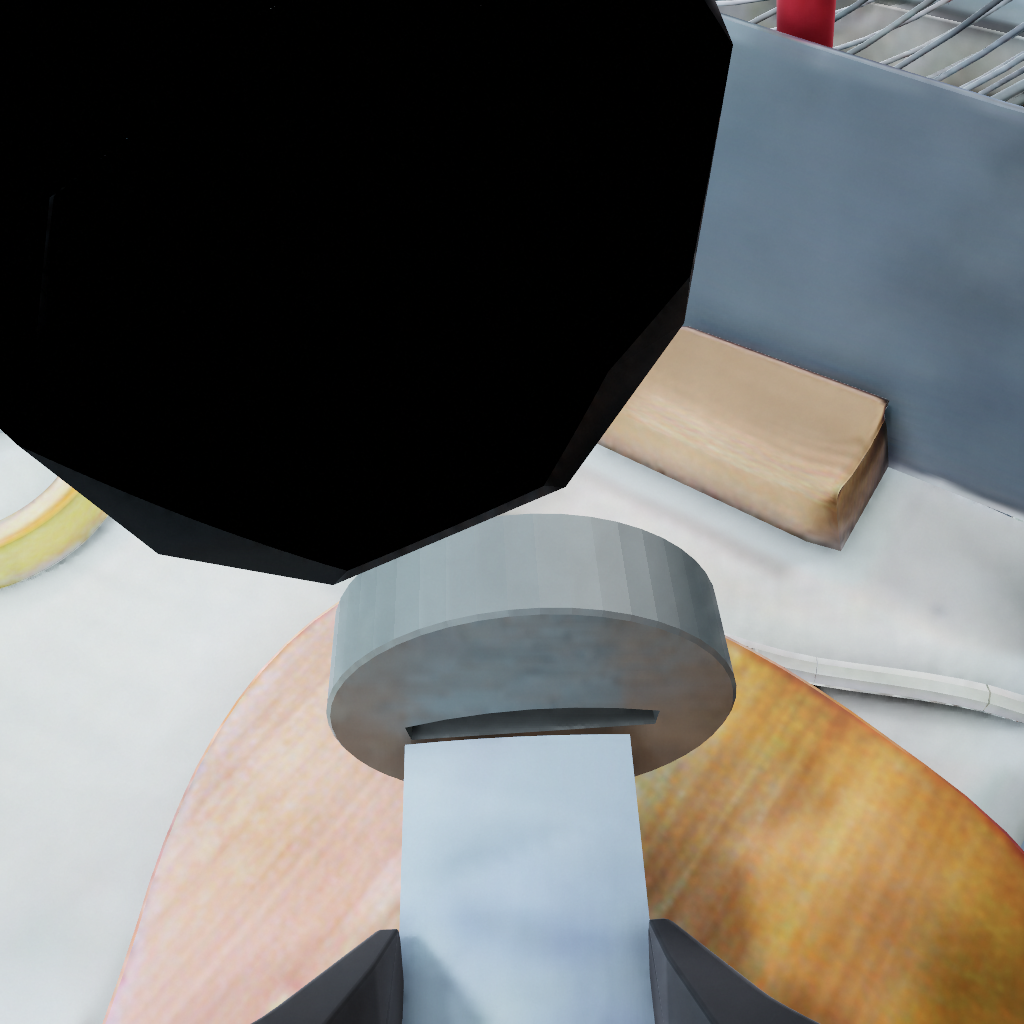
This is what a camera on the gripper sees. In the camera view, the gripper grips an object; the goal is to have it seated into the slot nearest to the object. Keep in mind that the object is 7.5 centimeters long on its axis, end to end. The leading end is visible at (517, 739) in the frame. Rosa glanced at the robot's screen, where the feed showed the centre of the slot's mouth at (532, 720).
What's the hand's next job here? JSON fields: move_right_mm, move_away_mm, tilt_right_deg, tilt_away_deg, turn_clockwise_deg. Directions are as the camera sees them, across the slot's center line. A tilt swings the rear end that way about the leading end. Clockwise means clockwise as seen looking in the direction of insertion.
{"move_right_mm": 2.5, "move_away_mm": -3.2, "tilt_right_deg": 1, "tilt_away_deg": -9, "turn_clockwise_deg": 0}
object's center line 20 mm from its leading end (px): (522, 880)
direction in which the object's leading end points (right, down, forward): [-0.03, -0.86, 0.50]
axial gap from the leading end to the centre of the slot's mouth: 1 mm
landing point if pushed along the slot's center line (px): (516, 730)
